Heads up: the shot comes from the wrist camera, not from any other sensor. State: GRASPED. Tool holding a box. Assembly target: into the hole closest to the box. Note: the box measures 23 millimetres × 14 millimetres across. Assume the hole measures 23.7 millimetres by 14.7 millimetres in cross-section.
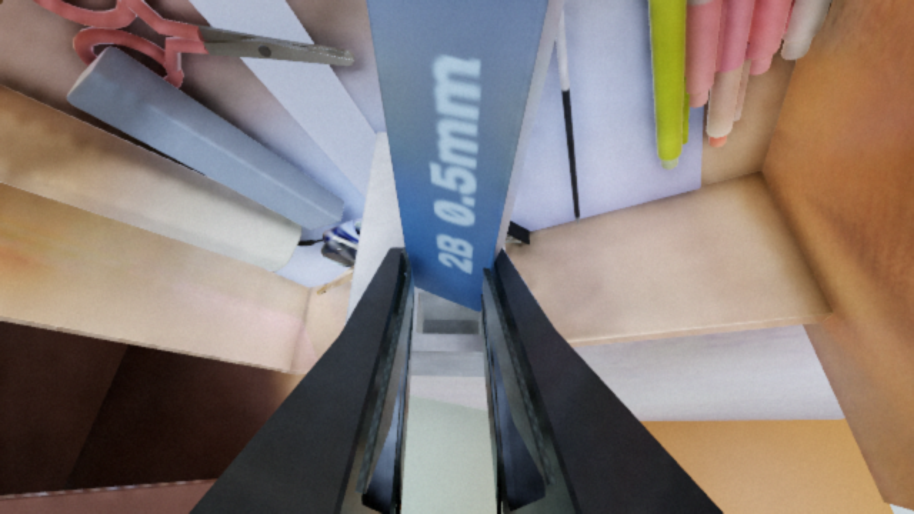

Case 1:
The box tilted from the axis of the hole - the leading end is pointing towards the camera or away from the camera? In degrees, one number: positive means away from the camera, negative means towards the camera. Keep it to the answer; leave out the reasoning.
-6

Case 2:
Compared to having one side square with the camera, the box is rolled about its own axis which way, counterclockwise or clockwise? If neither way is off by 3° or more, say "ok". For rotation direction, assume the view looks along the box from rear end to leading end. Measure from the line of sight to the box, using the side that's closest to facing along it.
Clockwise

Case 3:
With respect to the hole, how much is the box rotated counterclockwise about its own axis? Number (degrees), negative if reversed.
-22

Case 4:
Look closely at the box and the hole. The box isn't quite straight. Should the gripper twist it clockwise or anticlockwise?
anticlockwise

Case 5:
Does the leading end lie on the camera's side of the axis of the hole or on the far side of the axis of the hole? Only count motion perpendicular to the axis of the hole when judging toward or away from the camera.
Far side

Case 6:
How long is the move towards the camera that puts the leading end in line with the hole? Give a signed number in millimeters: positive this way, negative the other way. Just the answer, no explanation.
+5.2

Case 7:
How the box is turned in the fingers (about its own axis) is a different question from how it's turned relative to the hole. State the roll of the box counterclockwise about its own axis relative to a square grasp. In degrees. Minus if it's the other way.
-24
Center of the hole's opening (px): (452, 312)
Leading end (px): (454, 281)
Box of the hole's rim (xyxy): [415, 291, 488, 334]
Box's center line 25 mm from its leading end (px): (456, 230)
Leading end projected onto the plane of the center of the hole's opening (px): (453, 298)
